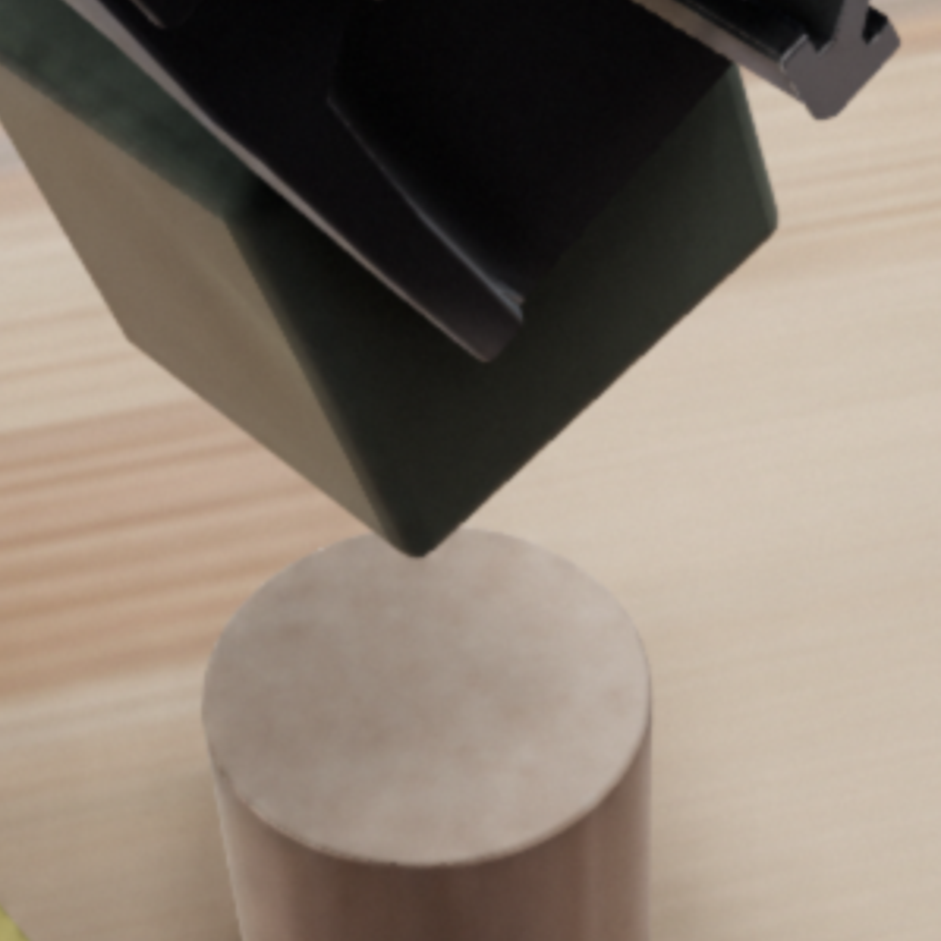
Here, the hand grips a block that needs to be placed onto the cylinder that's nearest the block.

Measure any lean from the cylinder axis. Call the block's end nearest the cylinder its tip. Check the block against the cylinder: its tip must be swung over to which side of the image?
Left
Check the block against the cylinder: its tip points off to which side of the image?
Right
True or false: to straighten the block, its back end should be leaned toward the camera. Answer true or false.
false
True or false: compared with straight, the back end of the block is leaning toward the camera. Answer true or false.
true
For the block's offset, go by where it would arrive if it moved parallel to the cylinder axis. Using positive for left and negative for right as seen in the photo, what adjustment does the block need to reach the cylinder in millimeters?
+3 mm
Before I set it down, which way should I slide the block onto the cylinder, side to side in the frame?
Left
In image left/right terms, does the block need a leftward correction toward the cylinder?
Yes
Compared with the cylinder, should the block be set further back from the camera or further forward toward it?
Further forward
